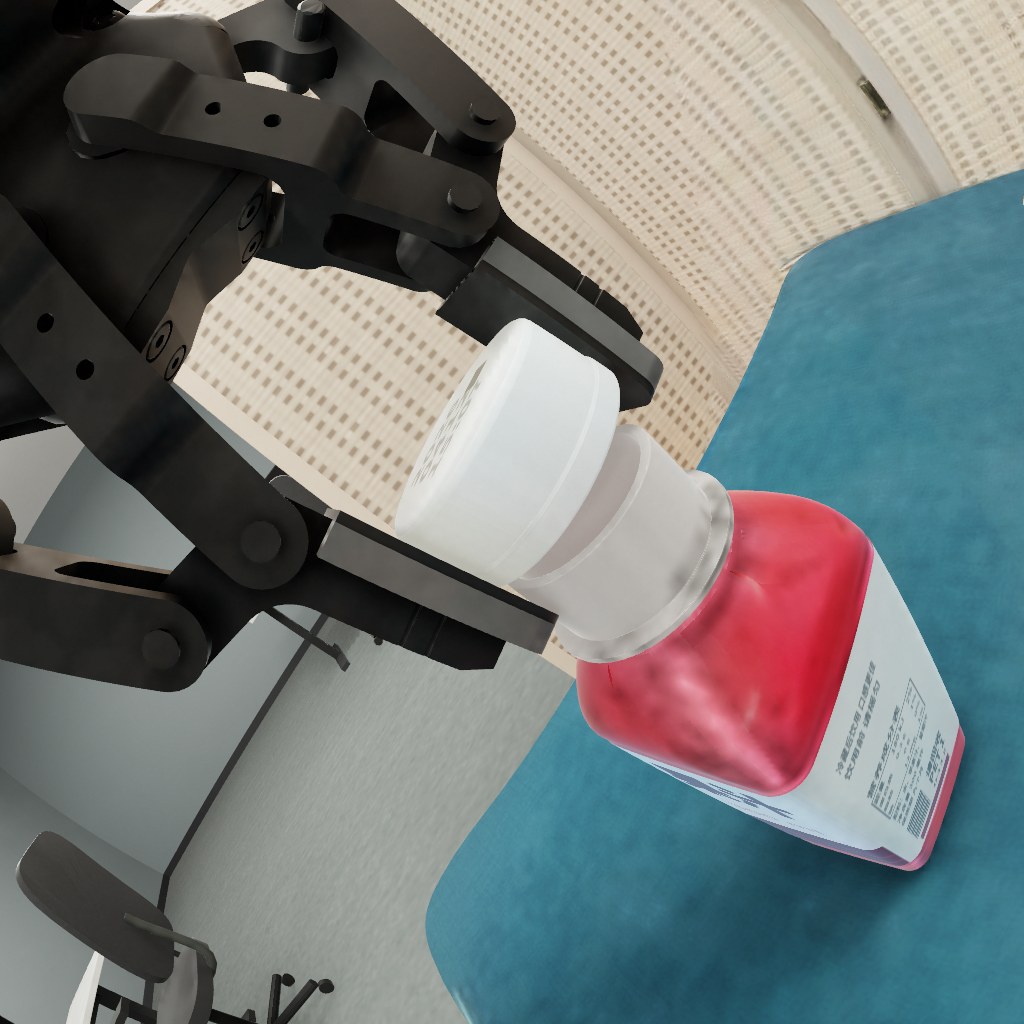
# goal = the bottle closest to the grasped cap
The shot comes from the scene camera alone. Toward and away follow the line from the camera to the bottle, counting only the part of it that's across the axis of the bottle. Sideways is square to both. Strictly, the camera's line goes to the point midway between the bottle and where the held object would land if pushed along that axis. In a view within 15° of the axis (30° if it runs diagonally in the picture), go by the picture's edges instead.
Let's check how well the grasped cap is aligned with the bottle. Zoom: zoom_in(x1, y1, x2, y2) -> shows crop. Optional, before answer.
zoom_in(350, 330, 760, 740)
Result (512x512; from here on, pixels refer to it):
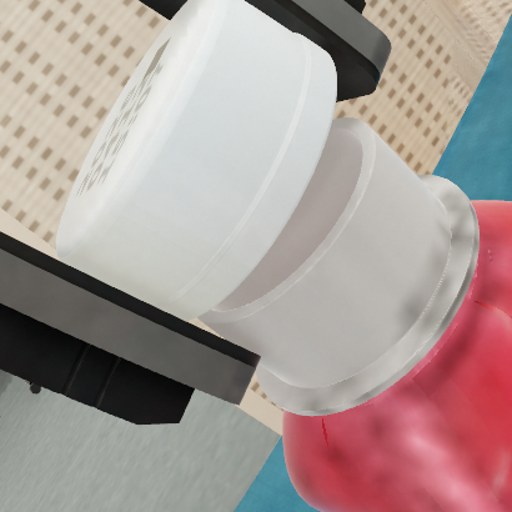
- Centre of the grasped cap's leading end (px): (239, 180)
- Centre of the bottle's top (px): (274, 214)
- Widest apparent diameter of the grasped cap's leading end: 310 px
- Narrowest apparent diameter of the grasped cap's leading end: 105 px
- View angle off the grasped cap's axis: 71 degrees
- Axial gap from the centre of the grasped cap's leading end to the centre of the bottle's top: 6.2 mm
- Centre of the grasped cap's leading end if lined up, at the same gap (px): (241, 185)
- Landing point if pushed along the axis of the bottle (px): (272, 208)
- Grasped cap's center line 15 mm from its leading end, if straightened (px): (152, 106)
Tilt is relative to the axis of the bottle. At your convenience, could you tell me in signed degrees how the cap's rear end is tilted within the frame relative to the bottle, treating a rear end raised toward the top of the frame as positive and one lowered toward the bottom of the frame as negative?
-10°
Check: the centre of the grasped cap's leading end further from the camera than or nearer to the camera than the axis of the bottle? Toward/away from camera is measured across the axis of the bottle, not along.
Further
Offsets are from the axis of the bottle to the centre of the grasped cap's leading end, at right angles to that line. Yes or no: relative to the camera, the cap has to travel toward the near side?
Yes
